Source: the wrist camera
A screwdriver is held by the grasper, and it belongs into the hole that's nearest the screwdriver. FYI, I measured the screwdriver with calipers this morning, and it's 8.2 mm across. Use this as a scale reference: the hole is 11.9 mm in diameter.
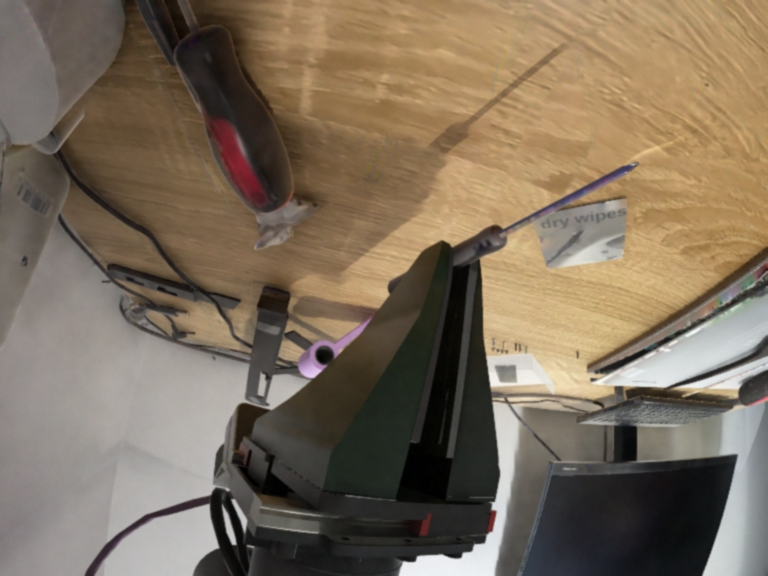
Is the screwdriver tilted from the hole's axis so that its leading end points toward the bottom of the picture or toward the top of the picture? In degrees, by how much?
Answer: 2° up

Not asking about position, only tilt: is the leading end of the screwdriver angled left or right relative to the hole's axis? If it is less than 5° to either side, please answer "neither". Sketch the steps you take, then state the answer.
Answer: Leading end at (394, 289)
50 mm back along its center line: (483, 244)
If it were straight, that would be at (466, 233)
The difference has a component of 17.4 px right
At about 2.65 px/mm, that's 17.4 / 2.65 = 6.6 mm
Its back end leans asin(6.6 / 50) = 8° that way, so its leading end points left
So: Left
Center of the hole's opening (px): (324, 355)
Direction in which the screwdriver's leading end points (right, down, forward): [-0.53, 0.28, 0.80]
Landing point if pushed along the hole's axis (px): (315, 351)
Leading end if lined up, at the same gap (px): (410, 297)
